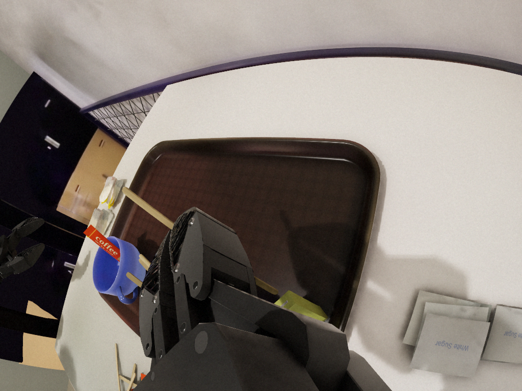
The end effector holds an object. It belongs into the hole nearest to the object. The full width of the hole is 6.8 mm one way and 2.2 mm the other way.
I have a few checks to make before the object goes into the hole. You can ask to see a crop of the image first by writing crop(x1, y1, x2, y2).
crop(220, 240, 320, 340)
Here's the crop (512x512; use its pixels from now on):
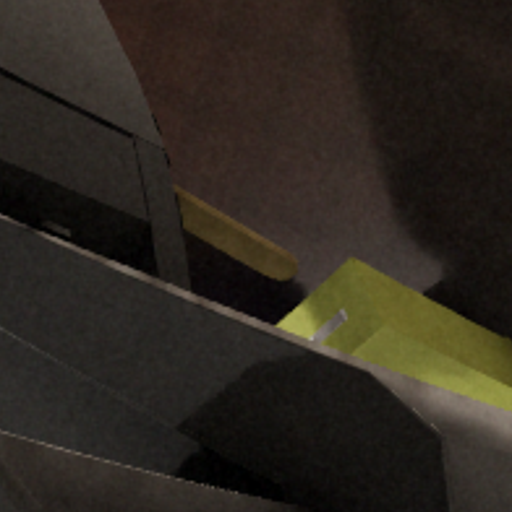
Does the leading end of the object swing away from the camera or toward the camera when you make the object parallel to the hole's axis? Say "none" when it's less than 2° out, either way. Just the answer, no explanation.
Away
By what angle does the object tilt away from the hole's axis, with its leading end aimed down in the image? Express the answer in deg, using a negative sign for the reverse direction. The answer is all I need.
2
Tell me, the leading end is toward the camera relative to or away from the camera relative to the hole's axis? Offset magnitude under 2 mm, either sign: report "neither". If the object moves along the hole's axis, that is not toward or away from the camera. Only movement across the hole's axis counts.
neither
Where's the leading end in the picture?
(293, 273)
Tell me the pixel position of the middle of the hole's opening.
(328, 328)
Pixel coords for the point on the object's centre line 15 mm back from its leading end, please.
(217, 229)
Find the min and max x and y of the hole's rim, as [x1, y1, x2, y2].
[311, 310, 345, 346]
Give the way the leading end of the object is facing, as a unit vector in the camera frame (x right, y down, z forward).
[0.78, 0.59, 0.21]
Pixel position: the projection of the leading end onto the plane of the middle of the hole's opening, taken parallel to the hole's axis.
(346, 301)
